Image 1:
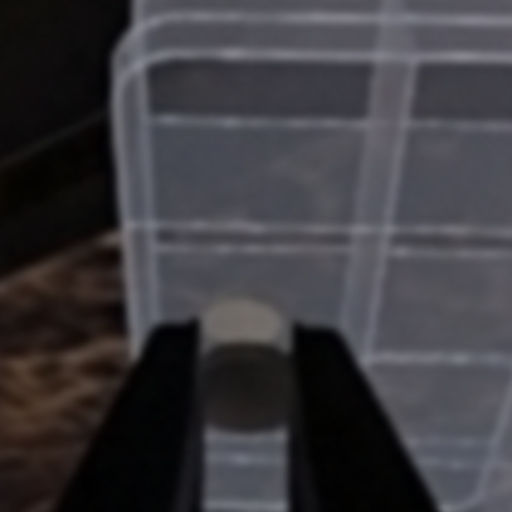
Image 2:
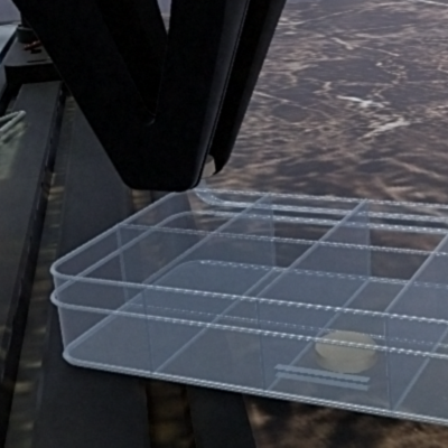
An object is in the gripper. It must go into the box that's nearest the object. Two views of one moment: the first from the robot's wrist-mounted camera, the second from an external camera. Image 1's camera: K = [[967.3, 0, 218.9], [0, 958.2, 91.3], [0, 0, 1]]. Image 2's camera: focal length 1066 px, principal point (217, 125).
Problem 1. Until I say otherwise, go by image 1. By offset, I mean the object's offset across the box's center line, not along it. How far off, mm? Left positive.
0.8 mm
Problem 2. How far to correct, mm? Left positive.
-0.8 mm
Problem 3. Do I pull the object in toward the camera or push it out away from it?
Push it out away from the camera, 8.4 mm.
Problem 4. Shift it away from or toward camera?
Away
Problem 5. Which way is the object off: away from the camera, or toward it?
toward
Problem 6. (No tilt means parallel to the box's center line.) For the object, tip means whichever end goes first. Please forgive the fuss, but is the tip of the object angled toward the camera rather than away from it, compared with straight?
No
